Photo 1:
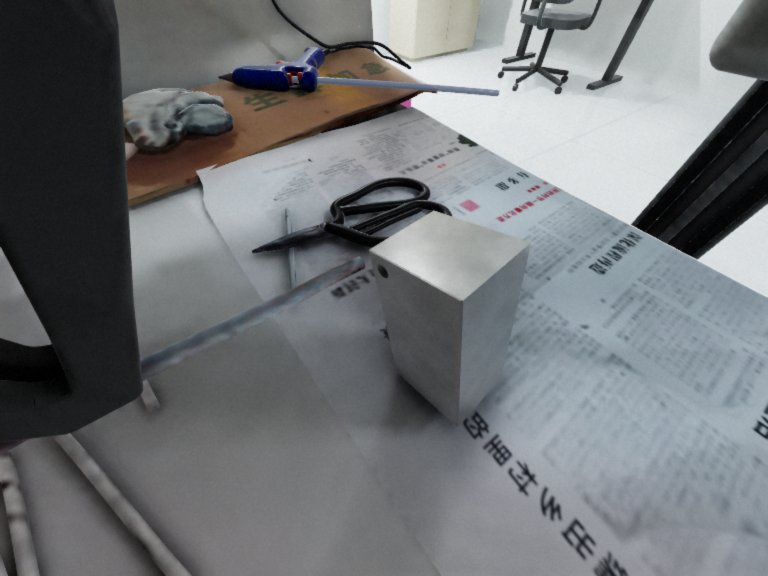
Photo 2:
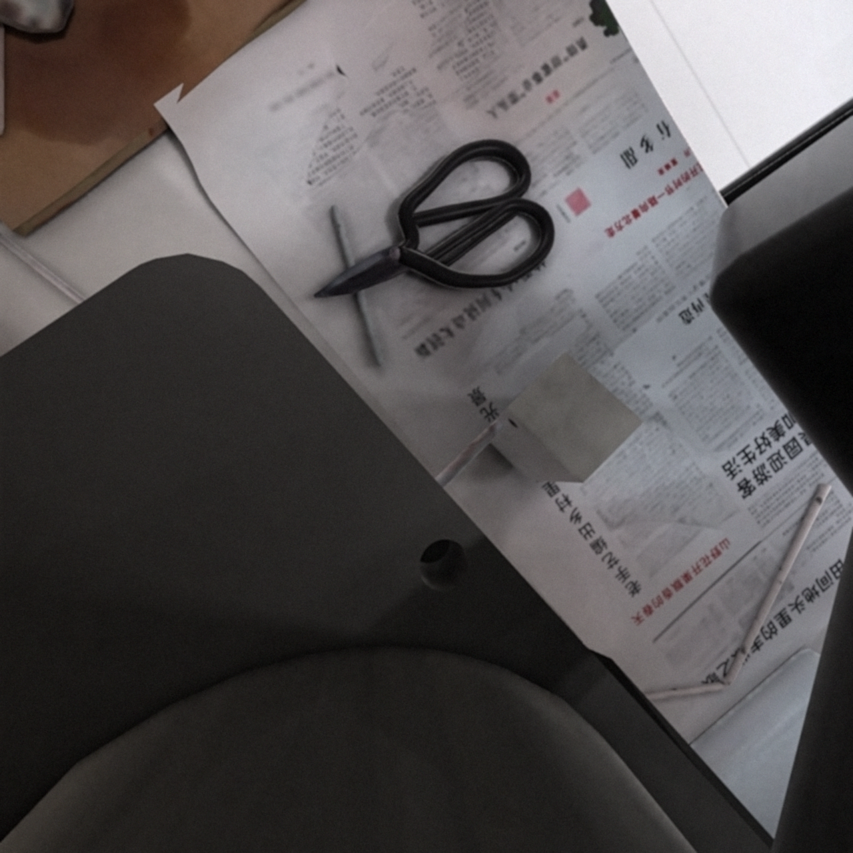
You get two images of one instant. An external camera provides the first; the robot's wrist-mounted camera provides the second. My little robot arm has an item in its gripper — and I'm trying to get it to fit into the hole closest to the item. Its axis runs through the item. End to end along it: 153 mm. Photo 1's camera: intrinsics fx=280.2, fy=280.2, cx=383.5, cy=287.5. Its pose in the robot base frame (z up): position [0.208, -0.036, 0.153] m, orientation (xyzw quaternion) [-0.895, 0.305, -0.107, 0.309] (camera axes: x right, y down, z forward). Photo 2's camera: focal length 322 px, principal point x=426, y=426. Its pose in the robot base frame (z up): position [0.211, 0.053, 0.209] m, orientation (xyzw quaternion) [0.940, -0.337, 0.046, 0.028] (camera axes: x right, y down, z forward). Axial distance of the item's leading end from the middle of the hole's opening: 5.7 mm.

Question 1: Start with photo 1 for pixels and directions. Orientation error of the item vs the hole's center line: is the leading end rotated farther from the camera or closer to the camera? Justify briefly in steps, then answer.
If it were straight, the item would be seen about 67° from end-on
It's seen about 63° from end-on
Its rear end leans 67 - 63 = 4° closer to the camera, so its leading end points farther from the camera
Answer: Farther
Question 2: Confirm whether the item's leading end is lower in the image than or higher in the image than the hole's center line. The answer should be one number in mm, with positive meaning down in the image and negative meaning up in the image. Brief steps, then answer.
Leading end at x=361, y=262, hole at x=382, y=271
Gap along the axis ≈ 5.7 mm
Pushed straight in, it lands at x=374, y=255
Its miss has a component of 18.6 px up in the image
Scale that way ≈ 2.75 px/mm
Offset = 18.6 / 2.75 = 6.8 mm
Answer: -6.8
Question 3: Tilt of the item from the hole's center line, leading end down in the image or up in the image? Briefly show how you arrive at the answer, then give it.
Leading end at x=361, y=262
50 mm back along its center line: x=213, y=338
If it were straight, that would be at x=222, y=349
The difference has a component of 13.4 px up in the image
At about 3.7 px/mm, that's 13.4 / 3.7 = 3.6 mm
Its rear end leans asin(3.6 / 50) = 4° that way, so its leading end points down in the image
Answer: Down
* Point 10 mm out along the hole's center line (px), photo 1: x=361, y=285
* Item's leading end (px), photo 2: x=499, y=424
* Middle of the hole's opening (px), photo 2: x=512, y=423
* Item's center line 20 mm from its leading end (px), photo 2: x=465, y=458
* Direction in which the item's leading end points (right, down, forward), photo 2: [0.72, -0.67, 0.16]
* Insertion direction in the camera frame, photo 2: [0.72, -0.69, 0.06]
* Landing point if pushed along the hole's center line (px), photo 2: x=509, y=415
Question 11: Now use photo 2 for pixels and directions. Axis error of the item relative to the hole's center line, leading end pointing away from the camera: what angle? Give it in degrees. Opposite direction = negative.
6
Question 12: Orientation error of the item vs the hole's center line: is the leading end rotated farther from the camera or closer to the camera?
Farther
